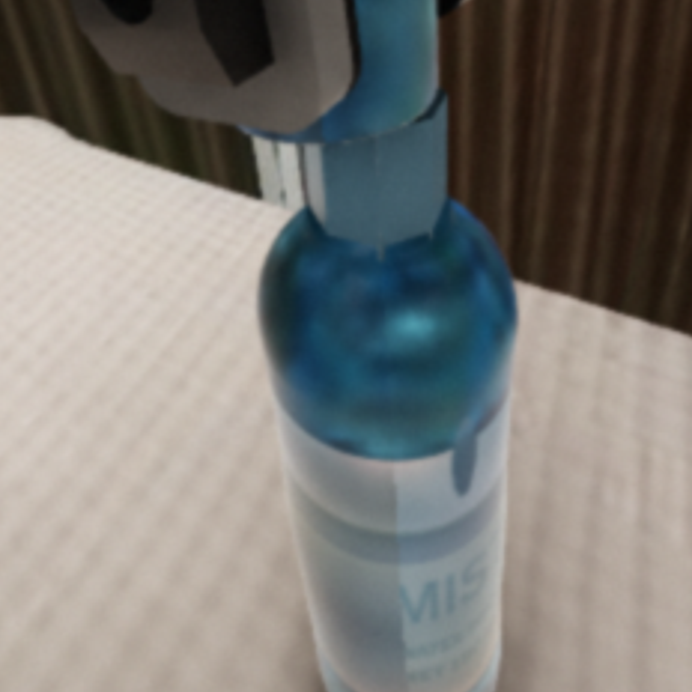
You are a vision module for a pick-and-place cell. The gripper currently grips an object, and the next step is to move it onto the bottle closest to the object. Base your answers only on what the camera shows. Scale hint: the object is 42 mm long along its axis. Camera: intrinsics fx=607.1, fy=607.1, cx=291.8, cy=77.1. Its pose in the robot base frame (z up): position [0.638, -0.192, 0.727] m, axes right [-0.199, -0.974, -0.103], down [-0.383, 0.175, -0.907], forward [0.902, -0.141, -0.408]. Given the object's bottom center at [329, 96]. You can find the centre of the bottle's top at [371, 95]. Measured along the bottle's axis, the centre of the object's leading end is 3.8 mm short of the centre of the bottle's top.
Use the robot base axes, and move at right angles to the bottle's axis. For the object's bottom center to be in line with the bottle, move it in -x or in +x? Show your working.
Move right ≈ 5.2 mm, along [-0.26, -0.97, 0.00]
Move away from the camera ≈ 7.4 mm, along [0.97, -0.26, 0.00]
x: 5.2 × -0.26 + 7.4 × 0.97 = 5.8 mm
Answer: +x
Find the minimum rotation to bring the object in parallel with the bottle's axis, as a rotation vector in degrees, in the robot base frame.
[-1, -1, 0]
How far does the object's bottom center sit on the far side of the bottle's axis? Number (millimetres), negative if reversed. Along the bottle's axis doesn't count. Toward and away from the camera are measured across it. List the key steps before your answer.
Bottom at [329, 96], bottle at [371, 95]
Gap along the axis ≈ 3.8 mm
Pushed straight on, it lands at [331, 125]
Its miss has a component of 27.6 px towards the camera
Scale that way ≈ 3.72 px/mm
Offset = 27.6 / 3.72 = 7.4 mm
Answer: -7.4
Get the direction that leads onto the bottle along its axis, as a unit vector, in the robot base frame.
[0.00, 0.00, -1.00]
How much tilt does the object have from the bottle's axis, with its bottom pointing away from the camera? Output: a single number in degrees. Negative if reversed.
-1
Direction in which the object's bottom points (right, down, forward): [0.09, 0.92, 0.39]
